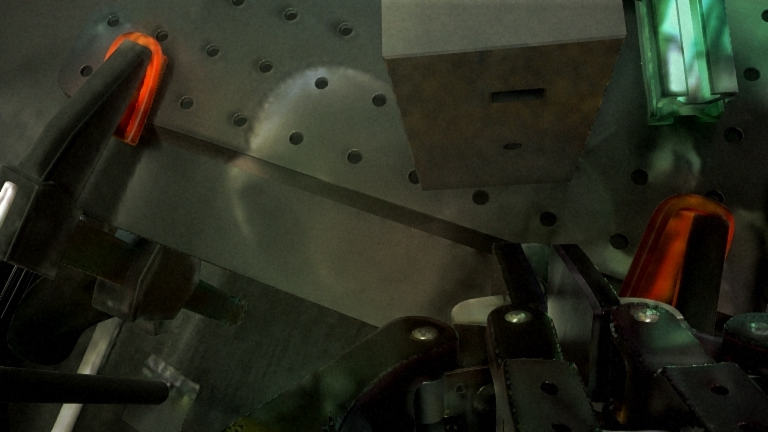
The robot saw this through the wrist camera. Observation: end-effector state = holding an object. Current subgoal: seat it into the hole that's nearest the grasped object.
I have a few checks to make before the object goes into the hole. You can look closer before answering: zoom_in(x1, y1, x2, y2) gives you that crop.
zoom_in(380, 60, 670, 350)
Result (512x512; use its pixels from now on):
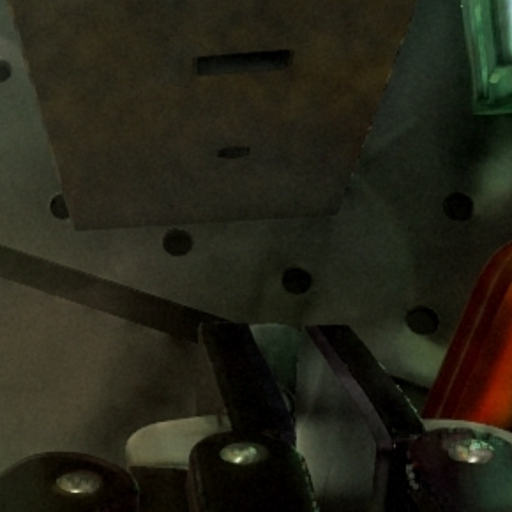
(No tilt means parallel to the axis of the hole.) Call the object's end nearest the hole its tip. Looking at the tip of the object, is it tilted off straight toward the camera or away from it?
Toward
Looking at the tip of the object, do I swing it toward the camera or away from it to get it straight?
Away
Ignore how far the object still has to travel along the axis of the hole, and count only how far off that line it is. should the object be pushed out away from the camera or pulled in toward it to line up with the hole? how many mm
pulled in toward the camera, 10.2 mm
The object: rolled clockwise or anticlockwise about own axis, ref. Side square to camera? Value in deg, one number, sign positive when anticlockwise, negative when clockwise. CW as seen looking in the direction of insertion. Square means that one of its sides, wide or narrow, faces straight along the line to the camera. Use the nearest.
-16
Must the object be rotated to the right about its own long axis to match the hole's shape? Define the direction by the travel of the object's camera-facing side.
no
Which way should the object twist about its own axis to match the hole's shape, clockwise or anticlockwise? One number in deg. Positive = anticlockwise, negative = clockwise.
+12
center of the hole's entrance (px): [242, 63]
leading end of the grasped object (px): [261, 326]
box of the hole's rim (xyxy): [196, 49, 290, 75]
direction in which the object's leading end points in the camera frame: [-0.02, -0.97, 0.23]
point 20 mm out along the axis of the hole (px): [252, 187]
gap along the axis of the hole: 38.2 mm
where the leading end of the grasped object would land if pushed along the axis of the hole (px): [243, 91]
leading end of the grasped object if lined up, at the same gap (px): [262, 309]
